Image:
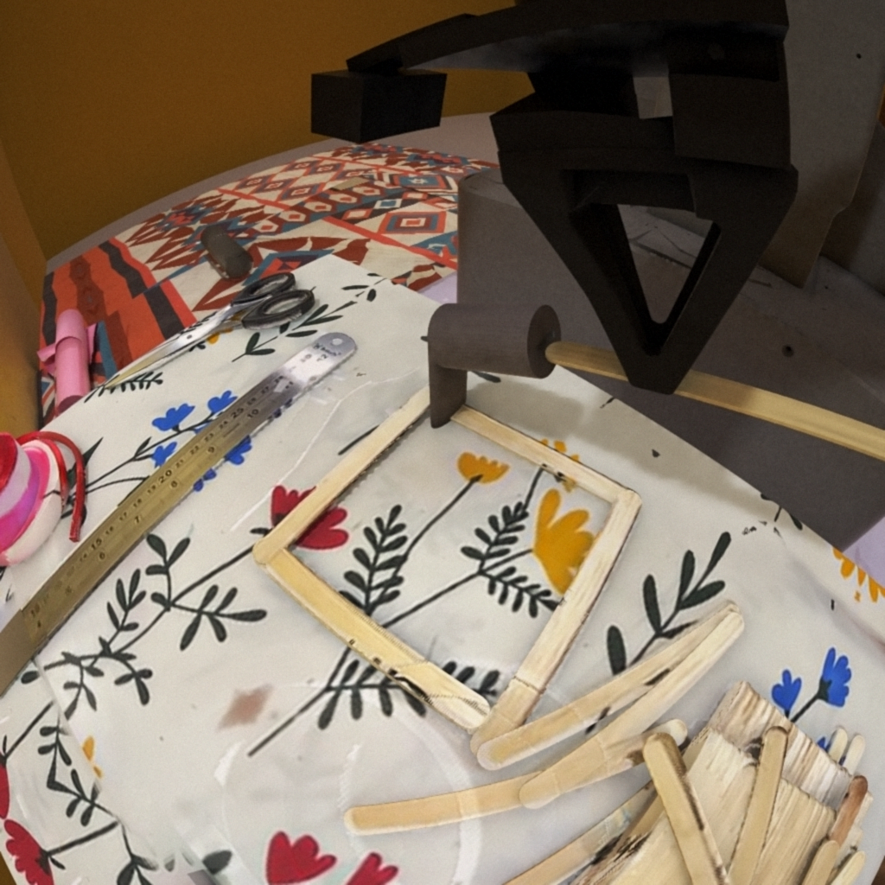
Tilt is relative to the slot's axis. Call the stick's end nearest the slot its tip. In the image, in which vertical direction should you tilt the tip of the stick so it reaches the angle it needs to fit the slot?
Down

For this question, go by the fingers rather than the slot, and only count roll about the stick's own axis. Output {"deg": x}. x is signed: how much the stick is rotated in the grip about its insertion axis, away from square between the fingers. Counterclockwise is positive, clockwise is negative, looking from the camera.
{"deg": 6}

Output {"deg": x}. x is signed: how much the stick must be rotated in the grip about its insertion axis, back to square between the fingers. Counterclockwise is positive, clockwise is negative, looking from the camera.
{"deg": -6}

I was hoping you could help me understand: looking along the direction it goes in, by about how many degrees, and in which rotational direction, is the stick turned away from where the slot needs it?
7° counterclockwise

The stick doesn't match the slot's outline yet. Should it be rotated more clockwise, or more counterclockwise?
It should be rotated more clockwise.

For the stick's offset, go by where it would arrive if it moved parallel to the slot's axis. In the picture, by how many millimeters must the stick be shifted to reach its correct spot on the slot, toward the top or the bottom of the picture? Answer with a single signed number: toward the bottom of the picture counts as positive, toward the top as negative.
-2.6 mm

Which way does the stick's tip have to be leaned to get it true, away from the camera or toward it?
Away

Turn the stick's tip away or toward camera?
away

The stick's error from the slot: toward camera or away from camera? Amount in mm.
Toward camera, 1.3 mm.
